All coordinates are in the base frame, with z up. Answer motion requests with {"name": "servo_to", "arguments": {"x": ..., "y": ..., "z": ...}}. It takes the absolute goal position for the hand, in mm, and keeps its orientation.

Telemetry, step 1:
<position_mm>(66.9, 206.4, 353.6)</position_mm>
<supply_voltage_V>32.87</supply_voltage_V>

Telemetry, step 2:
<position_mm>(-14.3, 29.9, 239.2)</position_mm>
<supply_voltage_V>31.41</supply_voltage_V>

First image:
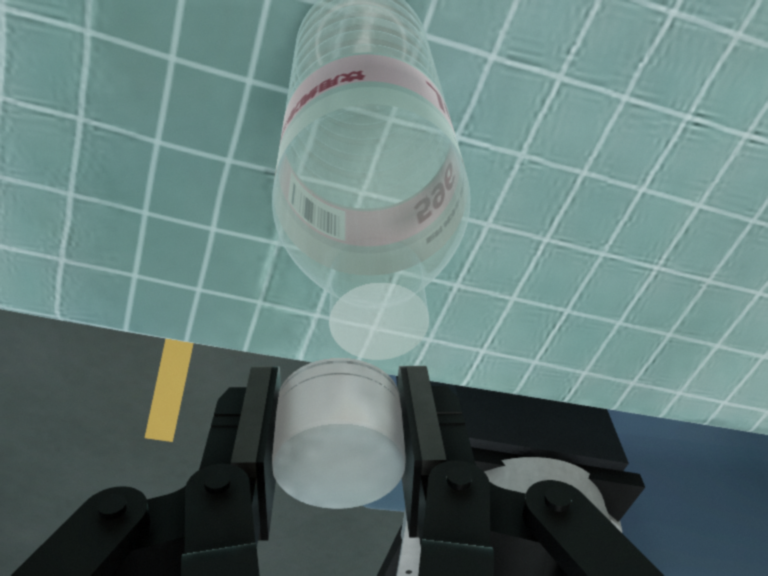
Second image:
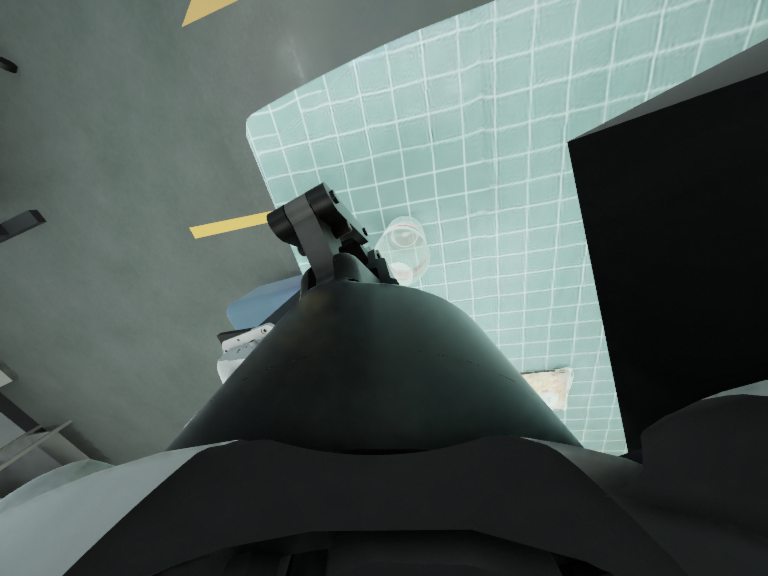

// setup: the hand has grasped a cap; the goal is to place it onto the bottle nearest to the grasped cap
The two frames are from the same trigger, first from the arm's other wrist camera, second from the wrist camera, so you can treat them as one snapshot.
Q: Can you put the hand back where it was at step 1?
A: {"name": "servo_to", "arguments": {"x": 66.9, "y": 206.4, "z": 353.6}}
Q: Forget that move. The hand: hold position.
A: {"name": "servo_to", "arguments": {"x": -14.3, "y": 29.9, "z": 239.2}}
